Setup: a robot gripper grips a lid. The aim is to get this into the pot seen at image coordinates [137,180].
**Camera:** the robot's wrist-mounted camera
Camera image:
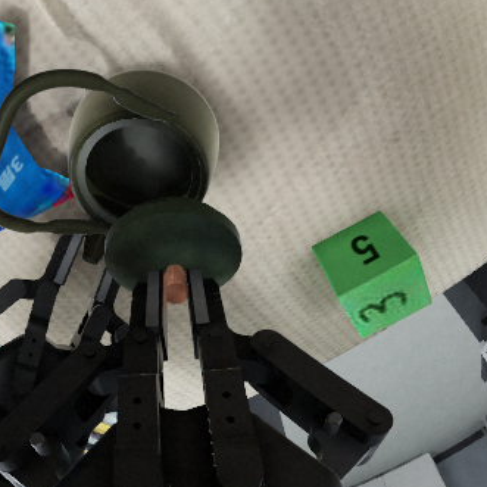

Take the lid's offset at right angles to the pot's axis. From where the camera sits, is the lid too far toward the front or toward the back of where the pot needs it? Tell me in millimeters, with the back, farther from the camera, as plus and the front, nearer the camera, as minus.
+17.4 mm
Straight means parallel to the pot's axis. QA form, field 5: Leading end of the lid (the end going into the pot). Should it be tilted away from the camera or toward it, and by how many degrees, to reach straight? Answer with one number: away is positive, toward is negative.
13°
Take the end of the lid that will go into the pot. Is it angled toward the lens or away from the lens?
Toward the lens
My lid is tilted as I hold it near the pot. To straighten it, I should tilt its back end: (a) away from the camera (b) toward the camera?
b
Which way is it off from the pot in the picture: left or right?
Right
